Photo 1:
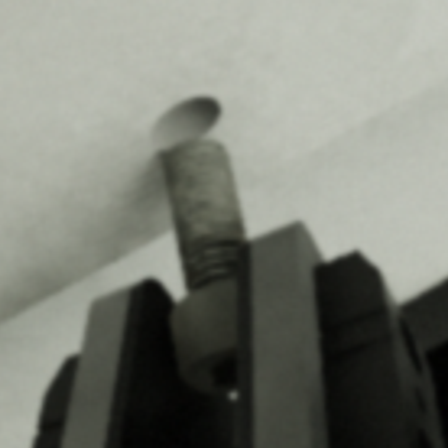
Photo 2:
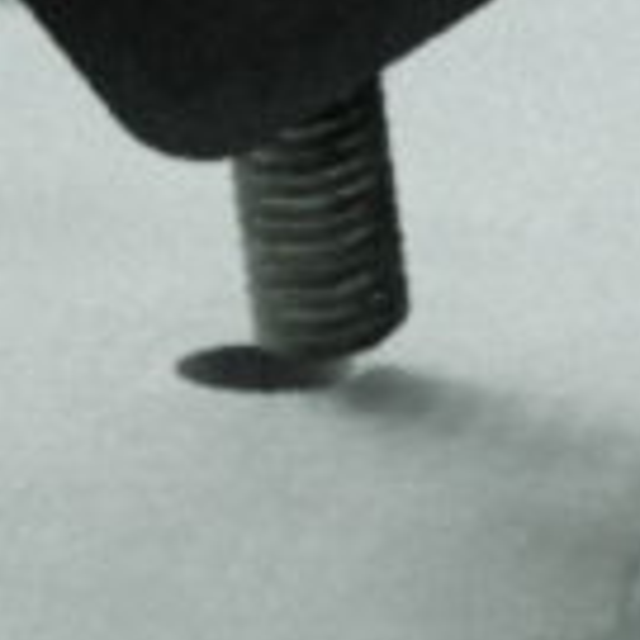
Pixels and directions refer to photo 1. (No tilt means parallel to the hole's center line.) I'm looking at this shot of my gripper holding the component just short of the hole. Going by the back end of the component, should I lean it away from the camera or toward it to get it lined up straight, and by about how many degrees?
Away from the camera, 5°
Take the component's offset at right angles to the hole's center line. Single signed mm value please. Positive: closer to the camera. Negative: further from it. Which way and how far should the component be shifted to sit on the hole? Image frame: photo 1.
3.3
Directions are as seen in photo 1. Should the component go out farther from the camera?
No
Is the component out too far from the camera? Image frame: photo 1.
Yes
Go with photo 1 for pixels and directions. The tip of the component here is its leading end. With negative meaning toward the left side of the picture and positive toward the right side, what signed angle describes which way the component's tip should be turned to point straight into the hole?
-16°
